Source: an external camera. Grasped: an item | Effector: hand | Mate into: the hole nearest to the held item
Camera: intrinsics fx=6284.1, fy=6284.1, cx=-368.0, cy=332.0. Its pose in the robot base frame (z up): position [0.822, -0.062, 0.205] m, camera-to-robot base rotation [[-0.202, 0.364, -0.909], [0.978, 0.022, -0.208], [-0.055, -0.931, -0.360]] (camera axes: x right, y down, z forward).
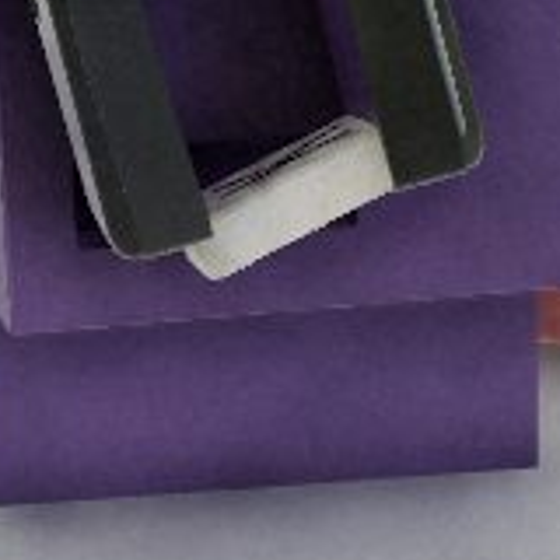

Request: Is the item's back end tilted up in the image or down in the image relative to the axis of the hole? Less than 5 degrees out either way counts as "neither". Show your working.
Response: Leading end at (286, 179)
10 mm back along its center line: (299, 188)
If it were straight, that would be at (304, 194)
The difference has a component of 6.8 px up in the image
At about 13.0 px/mm, that's 6.8 / 13.0 = 0.5 mm
Its back end leans asin(0.5 / 10) = 3° that way, so its leading end points down in the image
Answer: neither

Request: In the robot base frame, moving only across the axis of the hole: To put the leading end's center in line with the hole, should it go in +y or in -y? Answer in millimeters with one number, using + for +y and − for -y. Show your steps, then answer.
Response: Move right ≈ -5.3 mm, along [-0.23, 0.97, -0.06]
Move down in the image ≈ 1.1 mm, along [0.23, -0.01, -0.97]
y: -5.3 × 0.97 + 1.1 × -0.01 = -5.2 mm
Answer: -5.2

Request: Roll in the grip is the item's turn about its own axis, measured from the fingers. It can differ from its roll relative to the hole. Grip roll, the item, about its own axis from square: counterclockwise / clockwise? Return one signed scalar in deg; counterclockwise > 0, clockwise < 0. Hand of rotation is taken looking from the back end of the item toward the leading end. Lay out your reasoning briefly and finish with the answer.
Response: Across its leading end, its midline runs from (176, 237) to (395, 122)
Square in the fingers, that would run from (167, 213) to (404, 145)
So it's rolled about 12° counterclockwise
Answer: 12

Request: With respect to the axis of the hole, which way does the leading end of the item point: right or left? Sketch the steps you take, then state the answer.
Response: Leading end at (286, 179)
10 mm back along its center line: (299, 188)
If it were straight, that would be at (304, 194)
The difference has a component of 5.0 px left
At about 13.03 px/mm, that's 5.0 / 13.03 = 0.4 mm
Its back end leans asin(0.4 / 10) = 2° that way, so its leading end points right
Answer: Right

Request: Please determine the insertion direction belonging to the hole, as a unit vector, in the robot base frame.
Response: [-0.94, -0.24, -0.22]

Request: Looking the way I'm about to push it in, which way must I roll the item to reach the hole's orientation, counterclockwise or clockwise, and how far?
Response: Clockwise, 23°.

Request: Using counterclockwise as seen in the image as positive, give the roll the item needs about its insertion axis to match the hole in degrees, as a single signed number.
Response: -23

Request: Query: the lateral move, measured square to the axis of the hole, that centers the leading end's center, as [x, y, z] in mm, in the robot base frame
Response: [1.5, -5.1, -0.8]

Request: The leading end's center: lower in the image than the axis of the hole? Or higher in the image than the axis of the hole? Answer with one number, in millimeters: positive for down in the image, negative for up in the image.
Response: -1.1

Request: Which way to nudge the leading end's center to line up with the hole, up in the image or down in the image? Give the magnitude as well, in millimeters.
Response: 1.1 mm down

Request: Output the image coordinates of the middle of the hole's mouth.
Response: (214, 190)

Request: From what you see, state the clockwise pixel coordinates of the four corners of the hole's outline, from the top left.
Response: (70, 153), (352, 129), (358, 227), (77, 251)

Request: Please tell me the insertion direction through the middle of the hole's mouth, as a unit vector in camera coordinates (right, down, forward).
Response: [-0.03, -0.14, 0.99]

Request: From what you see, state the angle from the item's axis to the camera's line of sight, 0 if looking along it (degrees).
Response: 7

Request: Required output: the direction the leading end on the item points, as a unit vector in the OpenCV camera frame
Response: [0.00, -0.09, 1.00]

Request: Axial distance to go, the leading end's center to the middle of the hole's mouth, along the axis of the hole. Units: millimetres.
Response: Hard to tell when looking along the axis: probably 0 to 31 mm. A side view would help.

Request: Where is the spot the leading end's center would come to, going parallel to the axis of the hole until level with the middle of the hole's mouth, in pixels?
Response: (281, 175)
